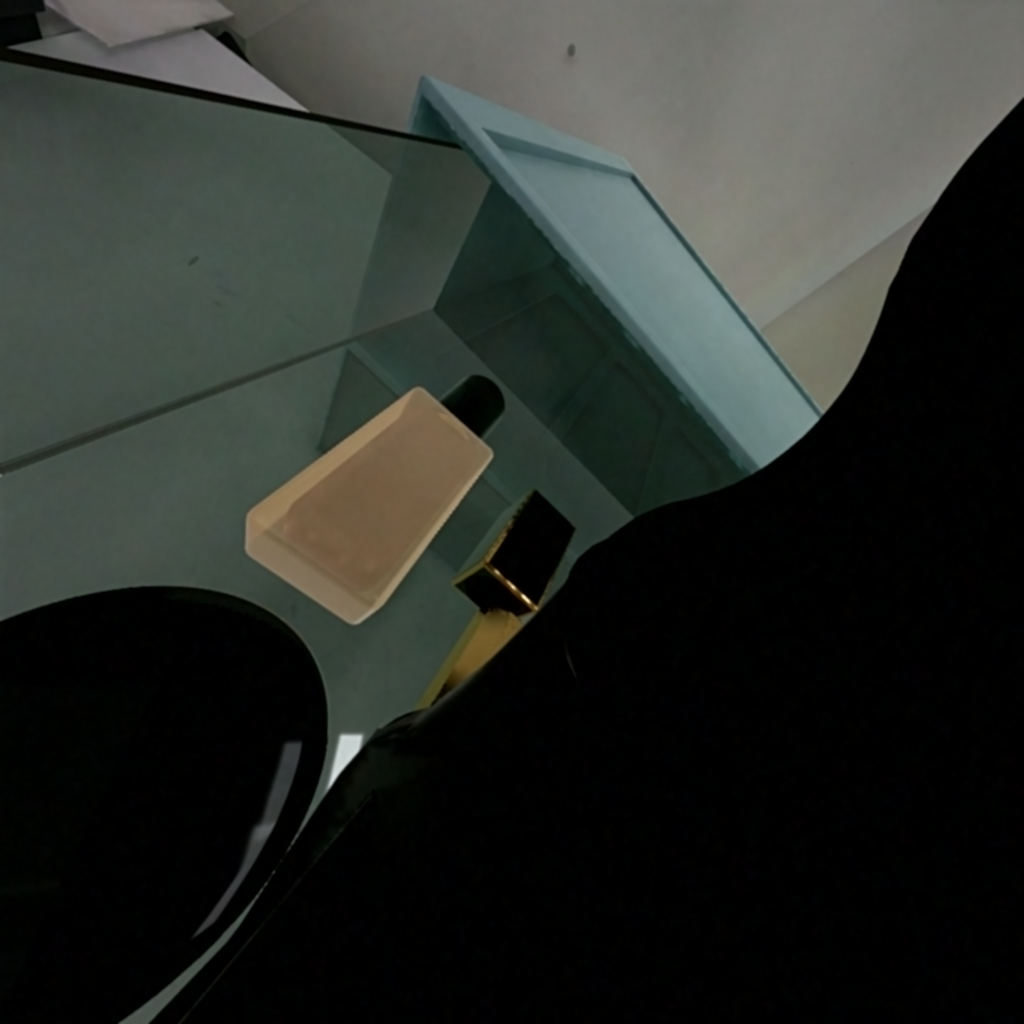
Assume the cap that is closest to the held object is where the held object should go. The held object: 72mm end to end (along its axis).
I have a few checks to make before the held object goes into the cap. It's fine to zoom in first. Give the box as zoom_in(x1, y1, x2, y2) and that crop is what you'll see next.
zoom_in(440, 510, 610, 680)
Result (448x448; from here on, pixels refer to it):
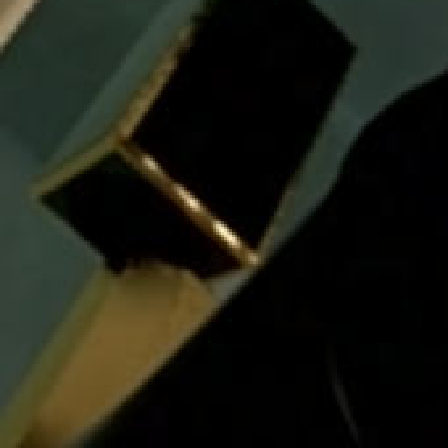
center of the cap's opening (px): (135, 230)
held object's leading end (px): (165, 304)
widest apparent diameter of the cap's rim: 162 px
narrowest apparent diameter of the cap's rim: 82 px
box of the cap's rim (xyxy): [65, 172, 209, 283]
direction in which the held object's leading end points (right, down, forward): [0.43, -0.57, 0.70]
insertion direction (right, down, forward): [0.42, -0.60, 0.68]
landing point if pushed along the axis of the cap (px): (181, 274)

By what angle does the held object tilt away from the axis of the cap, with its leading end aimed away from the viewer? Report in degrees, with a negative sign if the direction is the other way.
2

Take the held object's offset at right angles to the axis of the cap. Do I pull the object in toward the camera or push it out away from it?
Pull it in toward the camera, 3.1 mm.

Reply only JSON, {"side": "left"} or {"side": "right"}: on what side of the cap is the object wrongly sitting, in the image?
{"side": "right"}
